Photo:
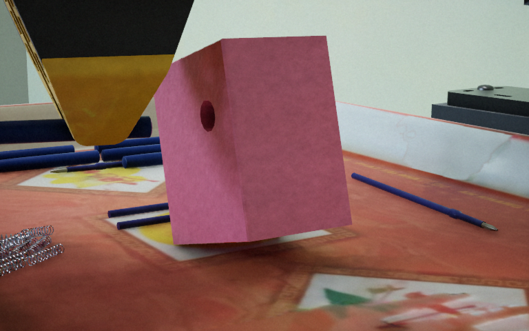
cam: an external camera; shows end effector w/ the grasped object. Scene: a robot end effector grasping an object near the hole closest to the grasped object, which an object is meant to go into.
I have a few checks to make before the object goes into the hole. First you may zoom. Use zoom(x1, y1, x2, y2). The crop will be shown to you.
zoom(90, 40, 240, 190)
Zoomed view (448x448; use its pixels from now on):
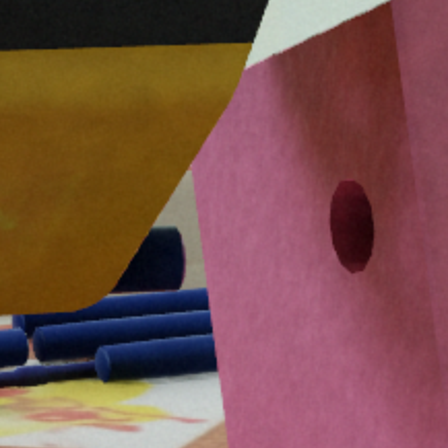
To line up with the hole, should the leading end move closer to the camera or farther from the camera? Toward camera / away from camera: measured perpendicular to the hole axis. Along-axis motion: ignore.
Farther
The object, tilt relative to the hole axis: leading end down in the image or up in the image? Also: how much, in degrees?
Down, 2°
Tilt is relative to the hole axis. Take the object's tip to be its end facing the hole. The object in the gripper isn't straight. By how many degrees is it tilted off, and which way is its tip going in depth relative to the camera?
12°, tip toward the camera
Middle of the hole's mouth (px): (351, 225)
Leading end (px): (180, 257)
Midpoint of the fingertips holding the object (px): (12, 297)
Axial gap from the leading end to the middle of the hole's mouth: 21.5 mm
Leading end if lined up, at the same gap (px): (170, 240)
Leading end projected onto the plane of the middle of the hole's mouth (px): (362, 242)
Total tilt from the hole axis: 12°
